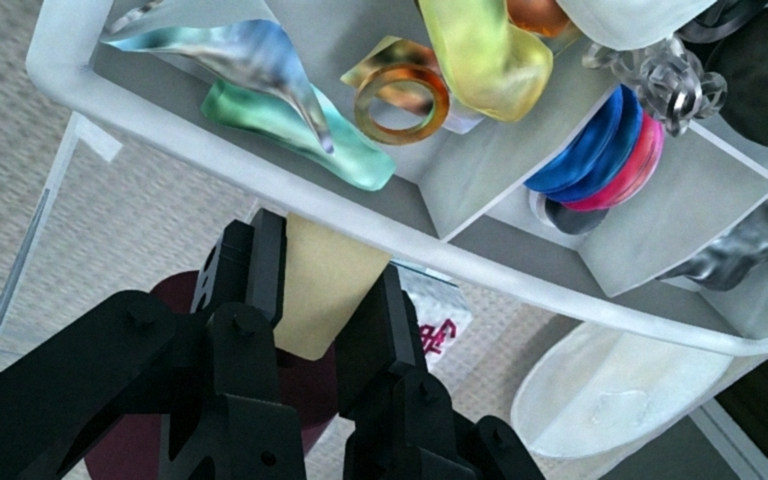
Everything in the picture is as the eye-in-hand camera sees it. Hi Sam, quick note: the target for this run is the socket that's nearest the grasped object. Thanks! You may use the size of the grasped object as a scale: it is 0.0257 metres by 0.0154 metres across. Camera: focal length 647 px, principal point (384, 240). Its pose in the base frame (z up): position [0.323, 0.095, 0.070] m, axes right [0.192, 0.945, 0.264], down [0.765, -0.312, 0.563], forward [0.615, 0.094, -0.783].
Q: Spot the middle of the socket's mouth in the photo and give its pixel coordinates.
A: (252, 341)
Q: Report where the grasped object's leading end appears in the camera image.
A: (276, 331)
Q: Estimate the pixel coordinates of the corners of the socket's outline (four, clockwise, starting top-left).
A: (206, 310), (290, 332), (298, 371), (209, 350)
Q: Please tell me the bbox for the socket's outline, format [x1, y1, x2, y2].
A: [206, 310, 298, 371]
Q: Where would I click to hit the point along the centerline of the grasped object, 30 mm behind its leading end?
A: (333, 244)
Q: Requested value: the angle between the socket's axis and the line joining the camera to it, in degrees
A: 54 degrees
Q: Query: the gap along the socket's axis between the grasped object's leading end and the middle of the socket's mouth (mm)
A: 13.5 mm
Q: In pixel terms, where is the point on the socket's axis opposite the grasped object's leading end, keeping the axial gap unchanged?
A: (274, 306)
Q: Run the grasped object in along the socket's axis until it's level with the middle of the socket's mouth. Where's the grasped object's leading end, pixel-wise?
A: (254, 367)
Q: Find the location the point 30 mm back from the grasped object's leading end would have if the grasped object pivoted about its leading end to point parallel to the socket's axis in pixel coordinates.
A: (331, 243)
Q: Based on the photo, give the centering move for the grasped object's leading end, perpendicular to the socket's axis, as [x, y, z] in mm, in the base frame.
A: [0.5, 0.6, -10.7]
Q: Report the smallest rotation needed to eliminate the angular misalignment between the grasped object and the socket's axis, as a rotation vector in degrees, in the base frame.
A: [-1, -1, 1]
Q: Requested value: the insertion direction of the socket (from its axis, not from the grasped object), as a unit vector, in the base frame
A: [0.73, -0.69, 0.00]
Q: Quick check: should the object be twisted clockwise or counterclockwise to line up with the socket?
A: counterclockwise
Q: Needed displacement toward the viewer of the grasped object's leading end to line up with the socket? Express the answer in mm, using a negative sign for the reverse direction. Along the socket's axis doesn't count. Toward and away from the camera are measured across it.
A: -9.9
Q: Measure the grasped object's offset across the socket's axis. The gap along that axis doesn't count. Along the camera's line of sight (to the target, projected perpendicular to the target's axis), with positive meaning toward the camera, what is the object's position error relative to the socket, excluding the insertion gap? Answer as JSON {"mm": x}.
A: {"mm": 9.9}
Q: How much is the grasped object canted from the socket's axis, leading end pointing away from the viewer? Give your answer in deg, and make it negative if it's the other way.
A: 0
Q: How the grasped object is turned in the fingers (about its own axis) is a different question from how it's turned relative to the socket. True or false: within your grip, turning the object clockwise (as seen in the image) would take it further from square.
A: True
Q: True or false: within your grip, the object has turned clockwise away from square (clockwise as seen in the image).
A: True
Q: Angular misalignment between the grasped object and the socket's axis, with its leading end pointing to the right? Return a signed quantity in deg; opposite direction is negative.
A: -1
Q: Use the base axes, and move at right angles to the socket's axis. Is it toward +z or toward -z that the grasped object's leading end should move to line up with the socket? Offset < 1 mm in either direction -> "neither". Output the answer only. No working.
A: -z
